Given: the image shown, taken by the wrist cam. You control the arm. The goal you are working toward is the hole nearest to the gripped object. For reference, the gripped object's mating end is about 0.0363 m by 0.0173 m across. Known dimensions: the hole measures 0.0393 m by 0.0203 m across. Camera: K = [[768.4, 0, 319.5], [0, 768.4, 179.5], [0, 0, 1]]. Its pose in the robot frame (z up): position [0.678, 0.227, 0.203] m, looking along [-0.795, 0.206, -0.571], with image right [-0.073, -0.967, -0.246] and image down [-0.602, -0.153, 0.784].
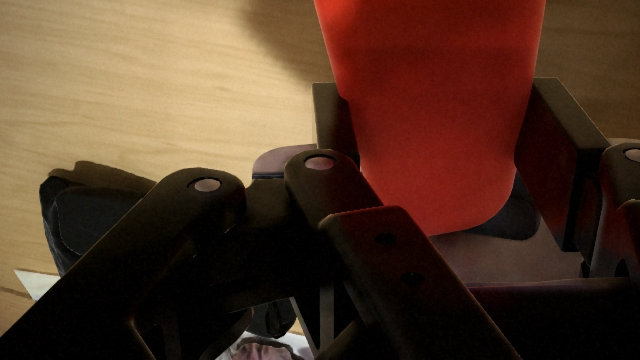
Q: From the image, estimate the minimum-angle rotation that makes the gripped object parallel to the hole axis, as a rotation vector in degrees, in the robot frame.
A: [1, -6, -3]
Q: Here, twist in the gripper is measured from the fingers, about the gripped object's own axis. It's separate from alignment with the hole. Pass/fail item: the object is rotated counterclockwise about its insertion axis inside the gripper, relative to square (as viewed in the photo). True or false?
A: True
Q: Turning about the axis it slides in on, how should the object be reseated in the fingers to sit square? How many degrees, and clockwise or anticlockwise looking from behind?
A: 5 degrees clockwise
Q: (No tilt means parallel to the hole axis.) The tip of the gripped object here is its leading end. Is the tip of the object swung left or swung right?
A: It's swung right.
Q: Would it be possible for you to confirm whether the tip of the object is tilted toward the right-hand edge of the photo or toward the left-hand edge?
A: It is tilted toward the right-hand edge.
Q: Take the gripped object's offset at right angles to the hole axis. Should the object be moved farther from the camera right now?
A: Yes
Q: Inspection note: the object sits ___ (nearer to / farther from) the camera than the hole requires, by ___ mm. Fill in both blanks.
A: Nearer to, 5 mm
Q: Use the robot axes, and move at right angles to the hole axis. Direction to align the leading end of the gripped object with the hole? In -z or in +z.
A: -z
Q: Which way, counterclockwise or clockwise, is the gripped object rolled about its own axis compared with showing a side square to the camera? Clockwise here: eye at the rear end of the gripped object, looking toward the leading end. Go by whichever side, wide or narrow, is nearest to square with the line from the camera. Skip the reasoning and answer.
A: Counterclockwise
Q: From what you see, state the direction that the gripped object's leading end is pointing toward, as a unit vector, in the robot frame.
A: [-0.99, -0.06, -0.10]
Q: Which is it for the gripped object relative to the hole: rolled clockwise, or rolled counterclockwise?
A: Counterclockwise
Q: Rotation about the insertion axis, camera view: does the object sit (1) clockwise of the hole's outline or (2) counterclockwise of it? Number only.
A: 2
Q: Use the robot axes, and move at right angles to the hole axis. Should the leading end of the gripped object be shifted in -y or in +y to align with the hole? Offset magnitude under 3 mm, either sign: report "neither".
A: -y
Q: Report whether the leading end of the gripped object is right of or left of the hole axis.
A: Left
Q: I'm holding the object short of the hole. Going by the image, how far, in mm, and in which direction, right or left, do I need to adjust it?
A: 8 mm, right
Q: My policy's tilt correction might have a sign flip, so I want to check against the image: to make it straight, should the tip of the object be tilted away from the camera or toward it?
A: The tip should be tilted away from the camera.
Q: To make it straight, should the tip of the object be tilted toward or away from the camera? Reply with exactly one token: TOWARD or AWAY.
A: AWAY
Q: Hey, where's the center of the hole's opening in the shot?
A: (469, 198)
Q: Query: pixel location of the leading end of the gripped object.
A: (441, 212)
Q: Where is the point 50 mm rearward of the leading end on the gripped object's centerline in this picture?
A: (434, 101)
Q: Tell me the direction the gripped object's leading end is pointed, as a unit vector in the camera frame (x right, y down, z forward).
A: [0.16, 0.53, 0.83]
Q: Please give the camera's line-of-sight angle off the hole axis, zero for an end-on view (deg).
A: 24 deg
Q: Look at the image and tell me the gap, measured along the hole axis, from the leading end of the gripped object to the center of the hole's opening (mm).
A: 1 mm
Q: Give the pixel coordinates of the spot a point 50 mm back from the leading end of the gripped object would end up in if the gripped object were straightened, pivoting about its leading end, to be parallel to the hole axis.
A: (441, 123)
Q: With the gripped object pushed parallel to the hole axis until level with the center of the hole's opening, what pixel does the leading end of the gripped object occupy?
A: (441, 214)
